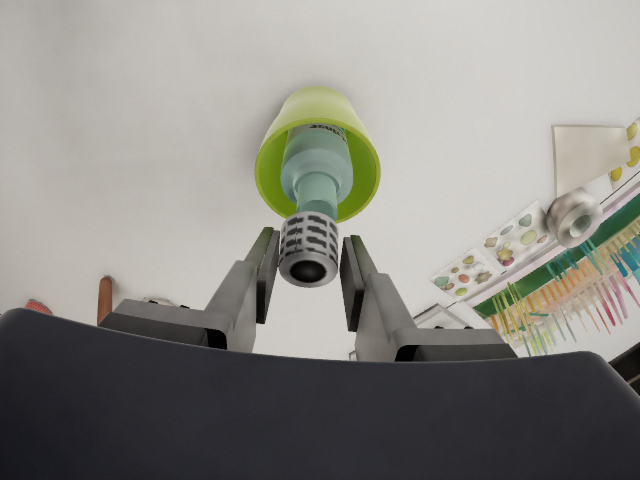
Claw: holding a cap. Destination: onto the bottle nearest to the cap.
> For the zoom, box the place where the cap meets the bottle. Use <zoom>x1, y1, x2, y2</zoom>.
<zoom>240, 150, 370, 280</zoom>
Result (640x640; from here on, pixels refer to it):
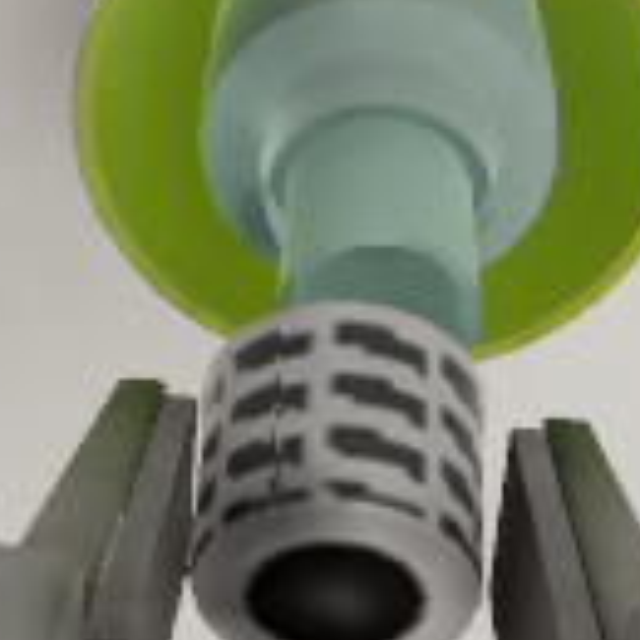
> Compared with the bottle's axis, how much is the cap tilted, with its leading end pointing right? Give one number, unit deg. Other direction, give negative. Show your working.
Leading end at (344, 408)
20 mm back along its center line: (336, 571)
If it were straight, that would be at (340, 559)
The difference has a component of 3.9 px left
At about 11.52 px/mm, that's 3.9 / 11.52 = 0.3 mm
Its back end leans asin(0.3 / 20) = 1° that way, so its leading end points right
Answer: 1
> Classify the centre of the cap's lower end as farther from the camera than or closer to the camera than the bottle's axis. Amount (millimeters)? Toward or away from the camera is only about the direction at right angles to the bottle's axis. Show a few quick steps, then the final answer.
Leading end at (344, 408), bottle at (379, 317)
Gap along the axis ≈ 8.2 mm
Pushed straight on, it lands at (345, 354)
Its miss has a component of 37.9 px farther from the camera
Scale that way ≈ 7.99 px/mm
Offset = 37.9 / 7.99 = 4.7 mm
Answer: farther, 4.7 mm
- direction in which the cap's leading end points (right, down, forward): [0.02, -0.72, 0.69]
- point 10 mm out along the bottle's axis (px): (378, 383)
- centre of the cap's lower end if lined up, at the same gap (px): (378, 371)
